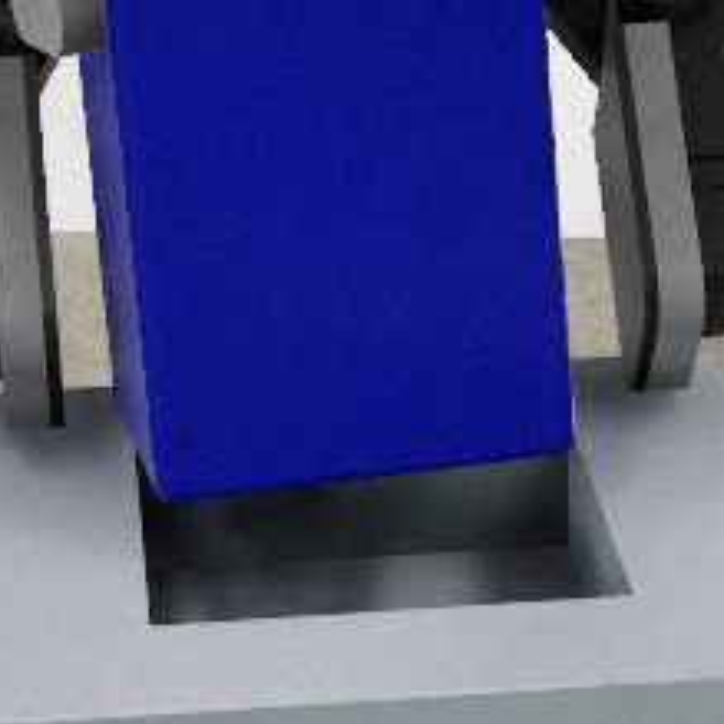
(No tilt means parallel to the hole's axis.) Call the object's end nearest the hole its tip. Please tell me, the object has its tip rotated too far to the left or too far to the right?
Too far to the right.

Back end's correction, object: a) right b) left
a

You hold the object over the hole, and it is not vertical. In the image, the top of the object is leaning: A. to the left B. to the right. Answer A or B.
A

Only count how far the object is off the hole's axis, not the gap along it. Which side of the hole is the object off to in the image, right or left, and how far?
Left, 3.3 mm

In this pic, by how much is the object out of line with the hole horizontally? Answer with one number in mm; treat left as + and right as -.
+3.3 mm

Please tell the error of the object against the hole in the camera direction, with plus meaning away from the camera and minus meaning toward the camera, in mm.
+12.7 mm

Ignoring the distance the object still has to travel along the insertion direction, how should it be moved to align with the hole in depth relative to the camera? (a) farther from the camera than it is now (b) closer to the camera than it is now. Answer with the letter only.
b

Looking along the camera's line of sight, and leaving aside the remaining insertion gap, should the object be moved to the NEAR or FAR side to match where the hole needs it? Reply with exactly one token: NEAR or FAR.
NEAR

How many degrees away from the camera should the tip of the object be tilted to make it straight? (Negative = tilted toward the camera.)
7.6°

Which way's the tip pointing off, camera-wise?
Toward the camera.

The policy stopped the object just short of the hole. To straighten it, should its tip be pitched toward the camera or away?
Its tip should be pitched away from the camera.
